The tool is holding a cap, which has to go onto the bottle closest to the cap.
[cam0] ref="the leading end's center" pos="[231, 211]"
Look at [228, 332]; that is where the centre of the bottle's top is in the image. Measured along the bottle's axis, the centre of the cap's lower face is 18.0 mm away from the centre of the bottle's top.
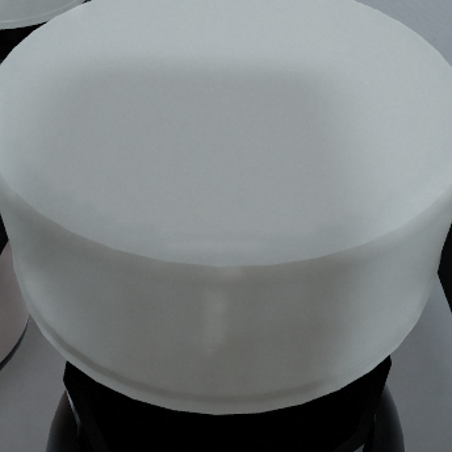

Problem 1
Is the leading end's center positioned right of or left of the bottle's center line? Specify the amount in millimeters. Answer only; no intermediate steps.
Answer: right, 0.1 mm
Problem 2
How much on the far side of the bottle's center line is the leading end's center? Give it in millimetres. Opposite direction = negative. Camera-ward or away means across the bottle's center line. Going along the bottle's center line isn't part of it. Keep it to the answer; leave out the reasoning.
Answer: +4.7
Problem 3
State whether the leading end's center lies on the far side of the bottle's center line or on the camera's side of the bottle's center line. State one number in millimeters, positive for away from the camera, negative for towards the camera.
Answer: +4.7
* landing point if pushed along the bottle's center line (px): [230, 302]
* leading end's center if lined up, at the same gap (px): [230, 242]
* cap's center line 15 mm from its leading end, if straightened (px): [233, 109]
